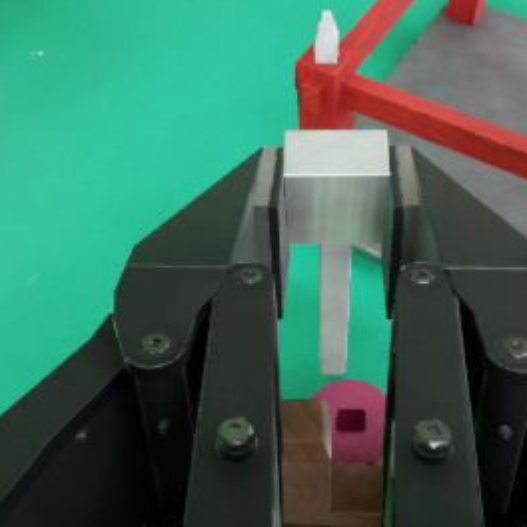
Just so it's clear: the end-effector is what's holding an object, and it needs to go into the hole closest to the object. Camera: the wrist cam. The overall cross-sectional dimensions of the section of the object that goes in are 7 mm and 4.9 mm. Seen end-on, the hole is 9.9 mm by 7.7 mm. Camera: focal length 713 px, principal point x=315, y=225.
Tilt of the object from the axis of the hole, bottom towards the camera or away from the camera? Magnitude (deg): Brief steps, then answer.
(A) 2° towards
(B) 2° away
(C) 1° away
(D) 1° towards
If it were straight, the object would be seen about 26° from end-on
It's seen about 28° from end-on
Its rear end leans 28 - 26 = 2° away from the camera, so its bottom points towards the camera
Answer: A
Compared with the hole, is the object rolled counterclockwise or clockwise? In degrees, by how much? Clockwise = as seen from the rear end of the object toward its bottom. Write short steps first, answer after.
Across its bottom, its midline runs from x=320, y=370 to x=345, y=370
Matched to the hole, that would run from x=320, y=370 to x=345, y=370
So it's rolled about 0°
Answer: 0°
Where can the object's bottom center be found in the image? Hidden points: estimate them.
x=333, y=370
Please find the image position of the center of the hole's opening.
x=350, y=420
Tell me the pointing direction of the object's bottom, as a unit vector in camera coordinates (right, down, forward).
[0.01, 0.64, 0.77]
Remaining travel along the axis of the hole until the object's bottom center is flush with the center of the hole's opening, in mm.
34.6 mm
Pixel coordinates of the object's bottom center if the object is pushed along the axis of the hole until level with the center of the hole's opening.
x=331, y=419
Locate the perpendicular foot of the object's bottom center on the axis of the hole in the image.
x=354, y=371
